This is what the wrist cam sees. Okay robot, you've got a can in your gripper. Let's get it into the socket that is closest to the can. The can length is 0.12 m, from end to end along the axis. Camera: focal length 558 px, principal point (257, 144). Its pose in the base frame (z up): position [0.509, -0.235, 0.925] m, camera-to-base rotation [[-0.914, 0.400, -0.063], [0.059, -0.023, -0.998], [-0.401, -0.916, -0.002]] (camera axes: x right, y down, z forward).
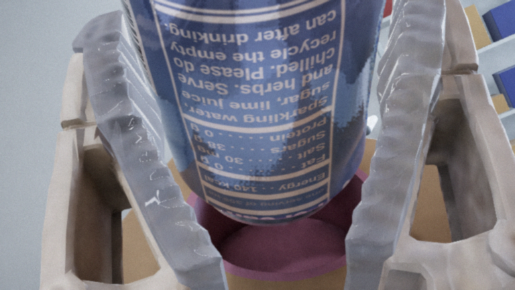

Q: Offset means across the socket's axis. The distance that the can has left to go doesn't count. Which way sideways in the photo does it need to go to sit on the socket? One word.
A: right

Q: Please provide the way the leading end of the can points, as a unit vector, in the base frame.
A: [0.12, -0.81, -0.57]

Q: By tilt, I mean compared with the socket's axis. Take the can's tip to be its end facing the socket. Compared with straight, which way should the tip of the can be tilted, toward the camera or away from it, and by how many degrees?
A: Toward the camera, 19°

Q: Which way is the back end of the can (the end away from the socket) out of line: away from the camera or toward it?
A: Toward it

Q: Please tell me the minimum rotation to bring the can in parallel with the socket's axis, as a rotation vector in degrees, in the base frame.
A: [18, -1, 6]
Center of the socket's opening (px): (282, 205)
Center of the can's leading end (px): (269, 159)
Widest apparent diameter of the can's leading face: 151 px
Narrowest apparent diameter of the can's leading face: 125 px
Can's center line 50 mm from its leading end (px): (260, 60)
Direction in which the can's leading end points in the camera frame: [0.07, 0.59, 0.80]
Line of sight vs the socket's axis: 49°
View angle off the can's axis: 35°
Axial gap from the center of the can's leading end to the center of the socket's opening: 21.8 mm
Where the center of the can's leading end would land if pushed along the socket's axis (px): (274, 205)
